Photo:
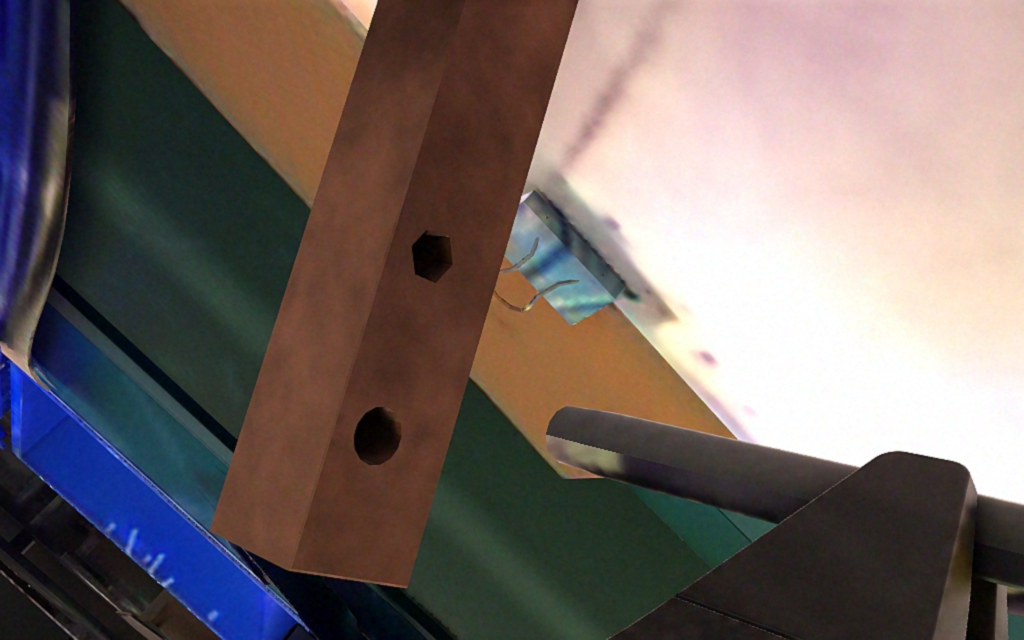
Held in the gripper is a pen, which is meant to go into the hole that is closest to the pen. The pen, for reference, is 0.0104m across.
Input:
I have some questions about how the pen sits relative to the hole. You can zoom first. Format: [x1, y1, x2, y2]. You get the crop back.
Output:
[240, 90, 790, 640]
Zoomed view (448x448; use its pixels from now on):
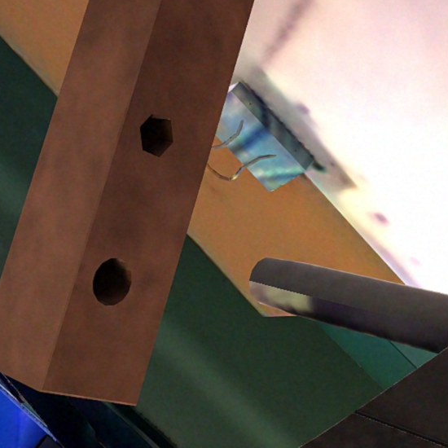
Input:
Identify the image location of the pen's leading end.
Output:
(262, 279)
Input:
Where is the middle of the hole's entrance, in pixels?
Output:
(112, 281)
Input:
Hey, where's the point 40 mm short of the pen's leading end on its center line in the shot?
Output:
(423, 319)
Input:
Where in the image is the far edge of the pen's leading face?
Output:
(278, 284)
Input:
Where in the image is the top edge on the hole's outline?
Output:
(119, 258)
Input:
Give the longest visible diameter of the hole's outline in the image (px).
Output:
49 px
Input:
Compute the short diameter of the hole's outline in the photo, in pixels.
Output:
37 px
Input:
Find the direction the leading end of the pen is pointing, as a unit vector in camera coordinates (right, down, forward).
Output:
[-0.64, -0.08, 0.76]
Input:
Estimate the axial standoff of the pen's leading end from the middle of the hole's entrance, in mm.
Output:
43 mm
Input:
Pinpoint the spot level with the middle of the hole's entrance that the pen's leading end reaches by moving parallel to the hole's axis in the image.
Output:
(130, 246)
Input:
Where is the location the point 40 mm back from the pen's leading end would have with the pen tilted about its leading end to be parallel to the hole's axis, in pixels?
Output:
(433, 321)
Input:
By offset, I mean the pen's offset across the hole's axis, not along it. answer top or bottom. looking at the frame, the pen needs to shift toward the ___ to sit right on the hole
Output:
bottom
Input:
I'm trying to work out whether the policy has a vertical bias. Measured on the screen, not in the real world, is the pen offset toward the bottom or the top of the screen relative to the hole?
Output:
Top
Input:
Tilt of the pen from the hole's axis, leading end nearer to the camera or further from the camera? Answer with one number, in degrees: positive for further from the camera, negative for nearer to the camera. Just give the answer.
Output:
4
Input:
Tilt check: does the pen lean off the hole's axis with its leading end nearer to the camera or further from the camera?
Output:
further
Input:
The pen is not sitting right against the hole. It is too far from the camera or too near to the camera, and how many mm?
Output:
Too far from the camera, by 2 mm.
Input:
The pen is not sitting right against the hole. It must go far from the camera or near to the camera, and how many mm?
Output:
Near to the camera, by 2 mm.
